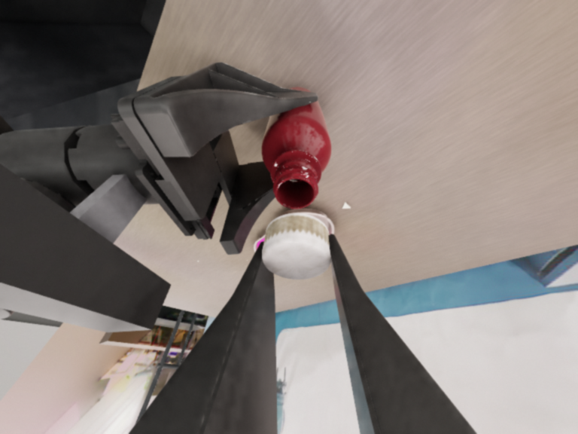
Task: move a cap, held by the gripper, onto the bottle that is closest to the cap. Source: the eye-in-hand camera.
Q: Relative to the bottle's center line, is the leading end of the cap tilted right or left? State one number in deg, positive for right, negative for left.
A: 2

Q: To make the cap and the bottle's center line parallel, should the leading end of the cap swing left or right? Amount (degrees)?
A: 2 deg left

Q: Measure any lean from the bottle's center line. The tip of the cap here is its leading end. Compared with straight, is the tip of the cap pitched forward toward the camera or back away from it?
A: The tip is pitched back away from the camera.

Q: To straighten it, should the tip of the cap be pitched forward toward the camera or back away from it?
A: The tip should be pitched forward toward the camera.

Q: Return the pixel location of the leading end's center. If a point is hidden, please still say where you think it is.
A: (297, 236)

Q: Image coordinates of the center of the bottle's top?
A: (295, 194)

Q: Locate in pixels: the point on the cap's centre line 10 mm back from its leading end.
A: (296, 253)

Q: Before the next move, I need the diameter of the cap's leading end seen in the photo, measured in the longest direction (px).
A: 63

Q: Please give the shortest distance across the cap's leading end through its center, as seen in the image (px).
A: 42

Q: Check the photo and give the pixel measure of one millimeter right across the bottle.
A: 1.7

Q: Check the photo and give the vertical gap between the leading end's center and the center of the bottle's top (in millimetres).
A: 27.9

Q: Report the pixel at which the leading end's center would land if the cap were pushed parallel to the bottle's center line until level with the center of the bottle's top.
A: (297, 198)

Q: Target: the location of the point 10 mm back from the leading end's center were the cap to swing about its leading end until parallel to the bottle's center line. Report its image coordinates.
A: (296, 254)
